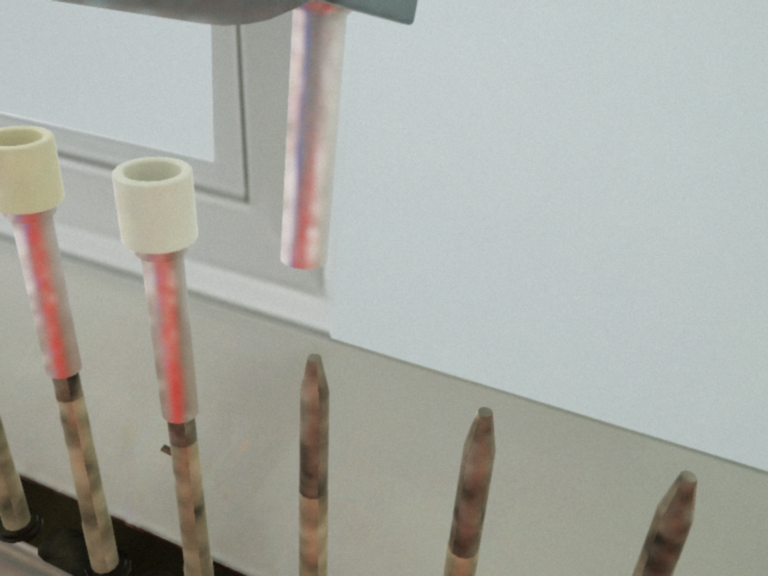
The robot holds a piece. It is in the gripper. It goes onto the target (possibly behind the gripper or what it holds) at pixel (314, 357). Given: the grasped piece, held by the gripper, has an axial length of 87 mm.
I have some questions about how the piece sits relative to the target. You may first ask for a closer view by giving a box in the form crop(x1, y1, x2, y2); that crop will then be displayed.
crop(70, 130, 410, 470)
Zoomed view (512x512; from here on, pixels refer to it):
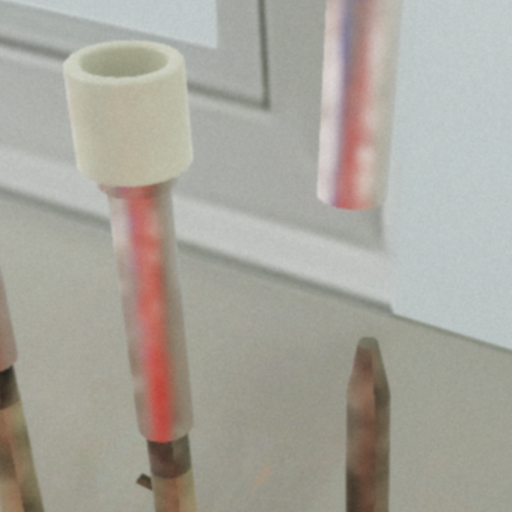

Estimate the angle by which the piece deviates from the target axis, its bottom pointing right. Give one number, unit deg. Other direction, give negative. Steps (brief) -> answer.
Bottom at (352, 195)
30 mm back along its center line: (363, 23)
If it were straight, that would be at (351, 27)
The difference has a component of 11.6 px right
At about 6.35 px/mm, that's 11.6 / 6.35 = 1.8 mm
Its back end leans asin(1.8 / 30) = 3° that way, so its bottom points left
=> -3

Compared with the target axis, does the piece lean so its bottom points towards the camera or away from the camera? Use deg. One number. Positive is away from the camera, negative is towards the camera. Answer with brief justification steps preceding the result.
Bottom at (352, 195)
30 mm back along its center line: (363, 23)
If it were straight, that would be at (351, 27)
The difference has a component of 5.6 px away from the camera
At about 2.17 px/mm, that's 5.6 / 2.17 = 2.6 mm
Its back end leans asin(2.6 / 30) = 5° that way, so its bottom points towards the camera
=> -5

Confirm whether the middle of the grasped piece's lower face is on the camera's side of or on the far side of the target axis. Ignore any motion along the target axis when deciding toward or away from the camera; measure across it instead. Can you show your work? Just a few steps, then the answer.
Bottom at (352, 195), target at (368, 342)
Gap along the axis ≈ 33.8 mm
Pushed straight on, it lands at (352, 354)
Its miss has a component of 11.5 px towards the camera
Scale that way ≈ 3.17 px/mm
Offset = 11.5 / 3.17 = 3.6 mm
=> Camera's side

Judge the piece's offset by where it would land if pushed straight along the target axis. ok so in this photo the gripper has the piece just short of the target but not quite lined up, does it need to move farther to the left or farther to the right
farther to the right
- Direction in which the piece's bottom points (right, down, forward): [-0.11, 0.90, 0.43]
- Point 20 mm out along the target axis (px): (368, 253)
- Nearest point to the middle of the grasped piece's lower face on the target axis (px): (369, 185)
